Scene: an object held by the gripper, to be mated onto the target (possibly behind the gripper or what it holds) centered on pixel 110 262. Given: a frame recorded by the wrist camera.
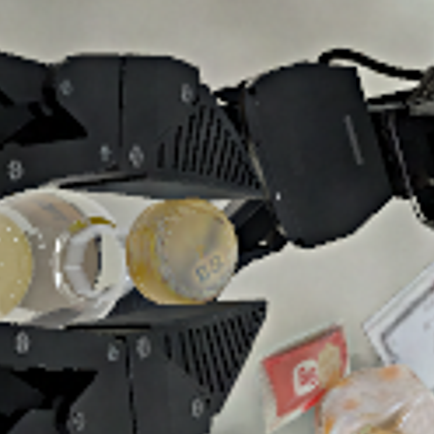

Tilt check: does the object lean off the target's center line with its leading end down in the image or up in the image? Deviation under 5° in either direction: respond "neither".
neither

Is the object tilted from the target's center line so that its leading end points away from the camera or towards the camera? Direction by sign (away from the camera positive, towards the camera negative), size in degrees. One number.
-2.4

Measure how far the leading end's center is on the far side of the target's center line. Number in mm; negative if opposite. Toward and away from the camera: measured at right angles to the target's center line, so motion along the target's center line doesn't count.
5

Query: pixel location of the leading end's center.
(167, 252)

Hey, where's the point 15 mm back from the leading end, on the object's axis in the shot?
(195, 251)

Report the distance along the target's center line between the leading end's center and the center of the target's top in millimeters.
Unclear at this size: probably 26 to 52 mm. A closer look would help.

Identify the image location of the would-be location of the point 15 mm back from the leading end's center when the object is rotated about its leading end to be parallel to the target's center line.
(193, 251)

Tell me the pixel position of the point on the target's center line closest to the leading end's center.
(155, 260)

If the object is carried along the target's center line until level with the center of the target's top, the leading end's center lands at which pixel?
(122, 255)
